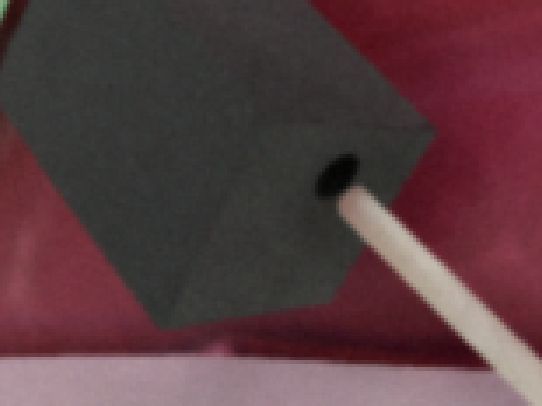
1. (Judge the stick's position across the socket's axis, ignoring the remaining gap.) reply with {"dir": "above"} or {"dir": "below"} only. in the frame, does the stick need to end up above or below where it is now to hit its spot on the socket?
{"dir": "above"}

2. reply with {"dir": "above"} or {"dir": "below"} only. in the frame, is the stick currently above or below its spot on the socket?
{"dir": "below"}

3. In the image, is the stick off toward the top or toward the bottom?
Bottom
